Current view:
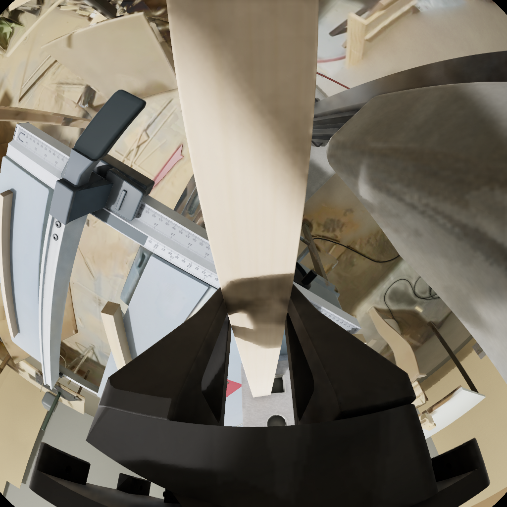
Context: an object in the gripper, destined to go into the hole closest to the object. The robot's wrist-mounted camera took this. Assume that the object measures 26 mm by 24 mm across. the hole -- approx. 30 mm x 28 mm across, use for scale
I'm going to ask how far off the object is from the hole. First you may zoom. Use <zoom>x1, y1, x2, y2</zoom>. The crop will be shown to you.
<zoom>210, 330, 310, 430</zoom>
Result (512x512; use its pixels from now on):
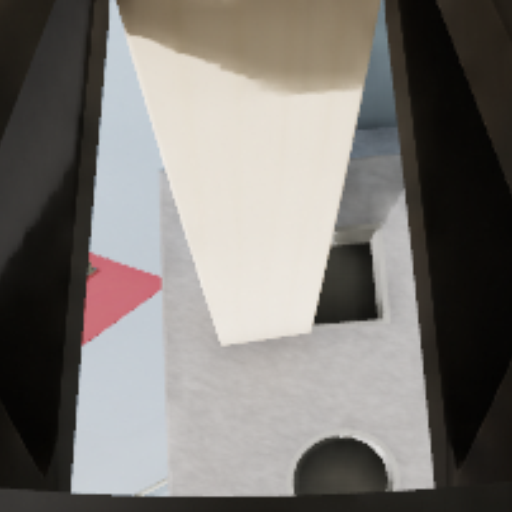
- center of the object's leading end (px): x=259, y=300
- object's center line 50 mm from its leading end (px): x=258, y=270
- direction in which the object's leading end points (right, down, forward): [0.04, 0.66, 0.75]

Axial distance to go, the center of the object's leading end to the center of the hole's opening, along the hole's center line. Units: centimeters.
Hard to tell when looking along the axis: roughly 0.00 to 0.90 cm. A look from the side would help.
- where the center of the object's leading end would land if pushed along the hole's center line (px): x=259, y=300

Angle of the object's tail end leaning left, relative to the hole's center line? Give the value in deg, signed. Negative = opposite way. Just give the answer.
-0.6

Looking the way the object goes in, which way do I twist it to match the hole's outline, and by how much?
Clockwise, 5.6°

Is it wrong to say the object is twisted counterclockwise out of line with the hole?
No

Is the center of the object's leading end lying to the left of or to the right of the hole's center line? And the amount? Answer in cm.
left, 1.99 cm

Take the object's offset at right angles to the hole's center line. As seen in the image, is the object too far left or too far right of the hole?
Too far left

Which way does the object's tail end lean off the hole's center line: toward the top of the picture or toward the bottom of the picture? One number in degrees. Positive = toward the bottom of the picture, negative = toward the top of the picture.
-1.1

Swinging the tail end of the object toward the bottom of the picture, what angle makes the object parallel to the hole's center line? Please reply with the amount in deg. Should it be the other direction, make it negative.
1.1

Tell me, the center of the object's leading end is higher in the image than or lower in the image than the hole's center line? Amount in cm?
lower, 0.63 cm

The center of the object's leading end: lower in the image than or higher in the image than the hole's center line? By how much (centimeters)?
lower, 0.63 cm
